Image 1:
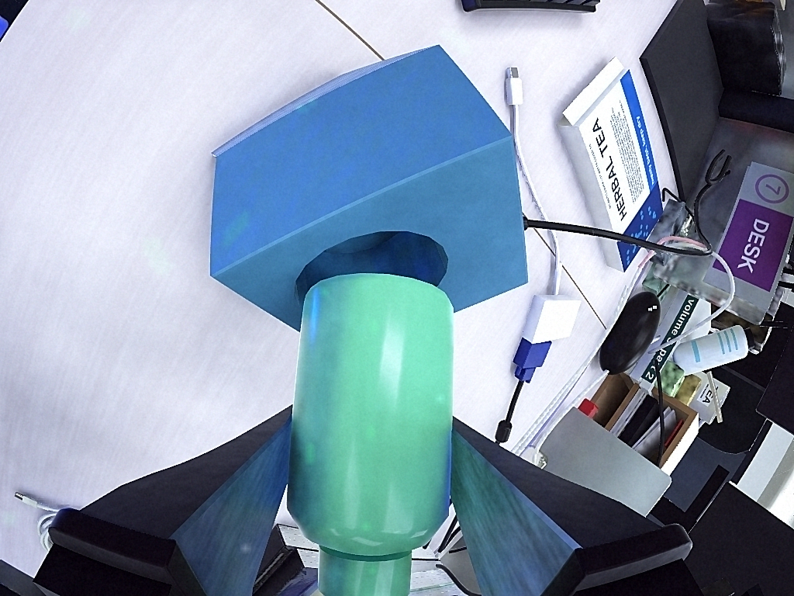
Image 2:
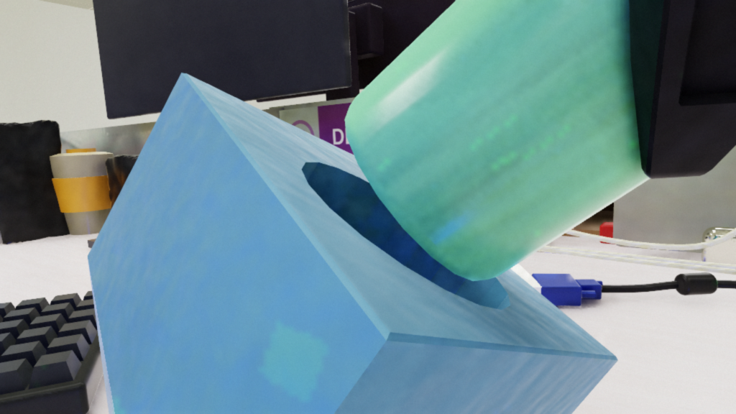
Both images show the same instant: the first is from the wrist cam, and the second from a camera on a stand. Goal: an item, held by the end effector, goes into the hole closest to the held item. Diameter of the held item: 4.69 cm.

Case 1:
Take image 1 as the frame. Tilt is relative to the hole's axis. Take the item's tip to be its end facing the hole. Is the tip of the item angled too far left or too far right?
Too far right
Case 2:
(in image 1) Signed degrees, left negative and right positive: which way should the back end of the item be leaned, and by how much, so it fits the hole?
+17.8°
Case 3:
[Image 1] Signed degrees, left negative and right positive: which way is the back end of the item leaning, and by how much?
-17.8°
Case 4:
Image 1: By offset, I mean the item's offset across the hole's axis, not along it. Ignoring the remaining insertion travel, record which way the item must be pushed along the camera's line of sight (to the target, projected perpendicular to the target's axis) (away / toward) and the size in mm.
Away, 2.6 mm
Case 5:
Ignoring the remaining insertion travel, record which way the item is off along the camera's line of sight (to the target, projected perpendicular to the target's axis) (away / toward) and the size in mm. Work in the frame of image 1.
Toward, 2.6 mm
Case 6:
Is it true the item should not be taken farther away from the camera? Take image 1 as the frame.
No
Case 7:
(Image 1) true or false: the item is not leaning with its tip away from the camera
true
